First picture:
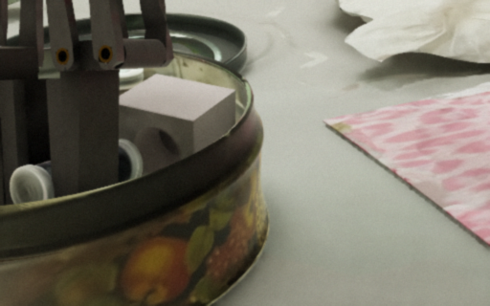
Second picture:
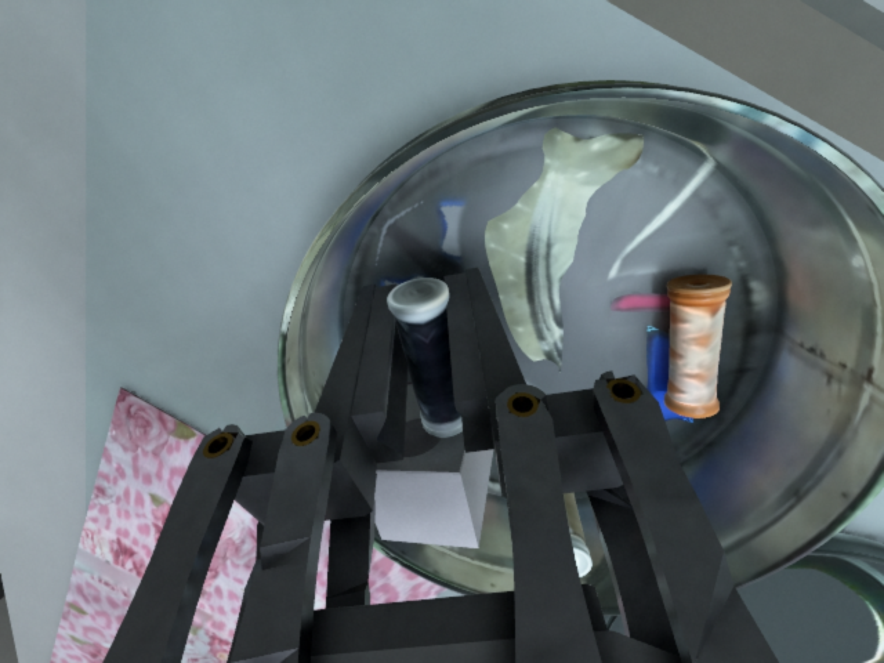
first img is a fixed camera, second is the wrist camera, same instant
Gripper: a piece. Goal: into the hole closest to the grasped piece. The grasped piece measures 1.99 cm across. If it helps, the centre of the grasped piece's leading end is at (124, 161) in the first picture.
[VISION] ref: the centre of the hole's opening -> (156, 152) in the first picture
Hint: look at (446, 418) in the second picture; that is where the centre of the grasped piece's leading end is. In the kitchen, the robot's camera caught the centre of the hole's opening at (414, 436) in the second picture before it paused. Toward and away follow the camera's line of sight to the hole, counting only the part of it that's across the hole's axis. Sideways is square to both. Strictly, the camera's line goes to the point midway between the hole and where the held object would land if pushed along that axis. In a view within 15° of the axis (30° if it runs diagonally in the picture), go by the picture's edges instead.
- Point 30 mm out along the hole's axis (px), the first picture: (117, 182)
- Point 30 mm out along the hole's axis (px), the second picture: (396, 372)
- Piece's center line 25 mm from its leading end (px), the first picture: (86, 173)
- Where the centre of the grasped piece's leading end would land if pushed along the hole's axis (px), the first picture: (130, 157)
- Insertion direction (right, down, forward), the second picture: [0.20, 0.90, 0.38]
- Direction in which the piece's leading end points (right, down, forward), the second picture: [0.17, 0.81, 0.57]
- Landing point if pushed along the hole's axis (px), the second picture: (448, 427)
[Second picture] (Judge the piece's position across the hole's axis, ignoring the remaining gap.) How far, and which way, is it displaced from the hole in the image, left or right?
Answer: 14 mm right
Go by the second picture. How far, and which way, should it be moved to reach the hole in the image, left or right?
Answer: 14 mm left
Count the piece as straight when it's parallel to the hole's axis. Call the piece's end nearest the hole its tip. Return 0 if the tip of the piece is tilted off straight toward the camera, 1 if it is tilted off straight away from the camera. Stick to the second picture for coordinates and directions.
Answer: 1
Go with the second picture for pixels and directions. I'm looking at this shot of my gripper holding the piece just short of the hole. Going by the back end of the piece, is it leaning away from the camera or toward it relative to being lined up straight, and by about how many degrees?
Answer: Toward the camera, 12°
